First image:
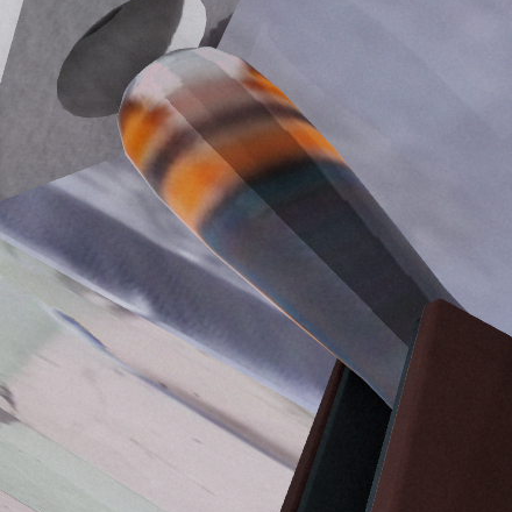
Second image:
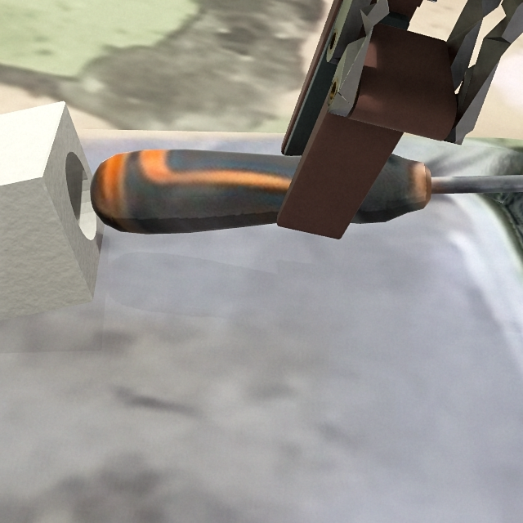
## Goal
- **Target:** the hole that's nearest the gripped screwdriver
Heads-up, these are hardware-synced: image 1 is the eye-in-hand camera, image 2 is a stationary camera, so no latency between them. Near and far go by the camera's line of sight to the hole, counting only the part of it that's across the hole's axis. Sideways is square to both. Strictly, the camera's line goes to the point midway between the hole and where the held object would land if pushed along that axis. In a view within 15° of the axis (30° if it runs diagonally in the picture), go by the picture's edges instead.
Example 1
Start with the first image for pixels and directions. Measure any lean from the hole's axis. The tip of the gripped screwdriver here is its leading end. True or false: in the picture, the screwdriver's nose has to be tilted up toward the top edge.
False
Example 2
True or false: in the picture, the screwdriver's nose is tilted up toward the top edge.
True
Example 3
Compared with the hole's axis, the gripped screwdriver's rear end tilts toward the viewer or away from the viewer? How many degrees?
11° away
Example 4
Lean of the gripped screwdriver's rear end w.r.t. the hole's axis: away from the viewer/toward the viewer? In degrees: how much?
11° away
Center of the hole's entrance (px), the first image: (138, 55)
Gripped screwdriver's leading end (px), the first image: (153, 71)
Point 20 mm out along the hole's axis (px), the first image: (213, 126)
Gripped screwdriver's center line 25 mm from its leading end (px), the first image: (249, 170)
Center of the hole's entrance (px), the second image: (81, 196)
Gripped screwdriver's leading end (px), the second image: (94, 193)
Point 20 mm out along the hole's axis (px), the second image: (139, 183)
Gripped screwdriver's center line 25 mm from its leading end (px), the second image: (167, 191)
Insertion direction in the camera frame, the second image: [-0.98, 0.20, 0.03]
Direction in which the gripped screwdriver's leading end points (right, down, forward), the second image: [-0.99, 0.02, 0.10]
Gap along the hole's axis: 4 mm
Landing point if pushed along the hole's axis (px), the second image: (81, 196)
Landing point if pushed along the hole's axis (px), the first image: (137, 55)
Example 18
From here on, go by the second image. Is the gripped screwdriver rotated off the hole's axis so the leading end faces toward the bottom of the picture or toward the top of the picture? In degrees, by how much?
10° up
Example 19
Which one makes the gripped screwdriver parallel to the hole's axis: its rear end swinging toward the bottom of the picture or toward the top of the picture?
Up
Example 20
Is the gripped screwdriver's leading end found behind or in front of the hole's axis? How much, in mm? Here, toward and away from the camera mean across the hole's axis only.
0 mm
